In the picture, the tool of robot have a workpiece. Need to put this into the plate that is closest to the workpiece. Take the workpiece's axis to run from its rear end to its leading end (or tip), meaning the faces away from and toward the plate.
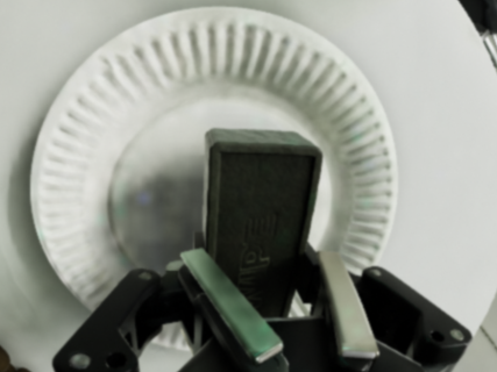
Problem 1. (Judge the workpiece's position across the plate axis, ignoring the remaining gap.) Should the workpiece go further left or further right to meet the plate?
left

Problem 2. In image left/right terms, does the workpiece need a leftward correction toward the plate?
Yes

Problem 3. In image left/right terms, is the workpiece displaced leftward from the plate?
No

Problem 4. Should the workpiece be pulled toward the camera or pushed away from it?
pulled

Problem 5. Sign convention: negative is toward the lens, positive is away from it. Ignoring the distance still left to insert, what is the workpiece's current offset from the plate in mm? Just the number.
9.6

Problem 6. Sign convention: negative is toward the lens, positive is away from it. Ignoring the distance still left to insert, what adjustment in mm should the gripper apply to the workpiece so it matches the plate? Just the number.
-9.6
